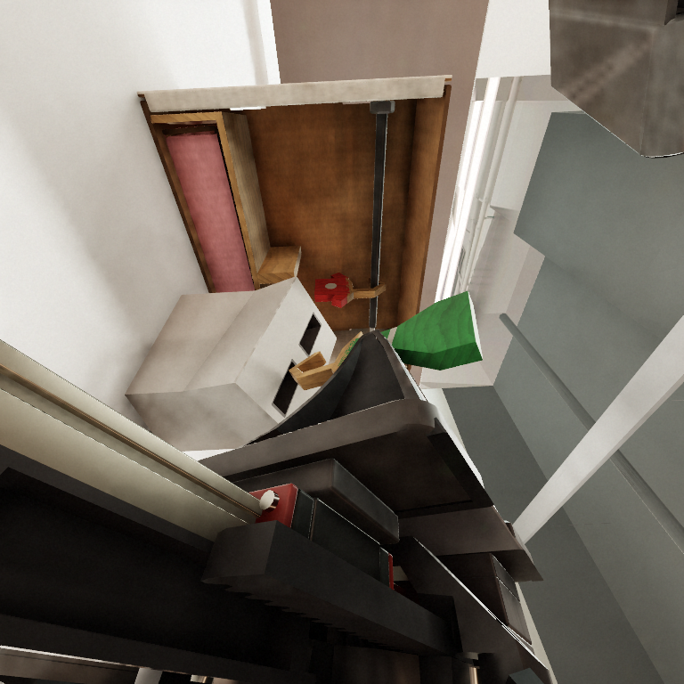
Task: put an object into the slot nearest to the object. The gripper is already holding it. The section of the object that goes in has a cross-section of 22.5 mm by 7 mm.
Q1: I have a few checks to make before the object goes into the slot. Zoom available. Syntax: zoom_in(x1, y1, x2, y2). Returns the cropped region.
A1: zoom_in(240, 260, 480, 500)
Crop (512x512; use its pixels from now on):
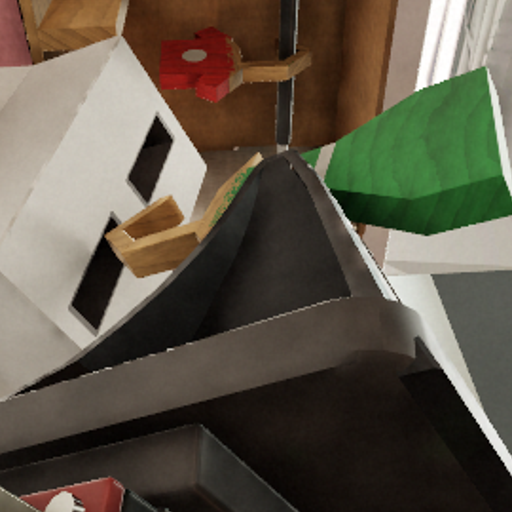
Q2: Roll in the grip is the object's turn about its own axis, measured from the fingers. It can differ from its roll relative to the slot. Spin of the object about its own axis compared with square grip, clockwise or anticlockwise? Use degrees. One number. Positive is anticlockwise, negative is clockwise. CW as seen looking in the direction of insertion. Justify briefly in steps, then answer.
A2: Across its leading end, its midline runs from (104, 235) to (119, 259)
Square in the fingers, that would run from (102, 237) to (121, 256)
So it's rolled about 15° clockwise
Answer: -15
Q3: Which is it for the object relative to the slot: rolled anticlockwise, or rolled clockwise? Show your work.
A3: Across its leading end, its midline runs from (104, 235) to (119, 259)
Matched to the slot, that would run from (102, 237) to (121, 256)
So it's rolled about 15° clockwise
Answer: clockwise
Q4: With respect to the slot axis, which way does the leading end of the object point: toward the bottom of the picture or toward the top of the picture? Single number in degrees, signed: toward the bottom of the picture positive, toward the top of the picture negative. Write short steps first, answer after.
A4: Leading end at (112, 247)
50 mm back along its center line: (309, 186)
If it were straight, that would be at (316, 213)
The difference has a component of 27.8 px toward the top of the picture
At about 5.2 px/mm, that's 27.8 / 5.2 = 5.3 mm
Its tail end leans asin(5.3 / 50) = 6° that way, so its leading end points toward the bottom of the picture
Answer: 6
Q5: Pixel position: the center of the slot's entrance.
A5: (104, 271)
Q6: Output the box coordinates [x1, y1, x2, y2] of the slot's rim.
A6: [71, 215, 132, 331]
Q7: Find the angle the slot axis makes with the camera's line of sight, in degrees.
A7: 51°
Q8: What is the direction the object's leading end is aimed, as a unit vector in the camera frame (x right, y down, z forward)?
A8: [-0.84, 0.29, 0.47]
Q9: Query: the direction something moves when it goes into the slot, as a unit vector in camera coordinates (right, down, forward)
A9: [-0.87, 0.18, 0.46]
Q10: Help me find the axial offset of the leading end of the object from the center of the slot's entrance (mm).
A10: 3.1 mm
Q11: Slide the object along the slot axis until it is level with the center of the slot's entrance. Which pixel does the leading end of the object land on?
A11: (101, 249)
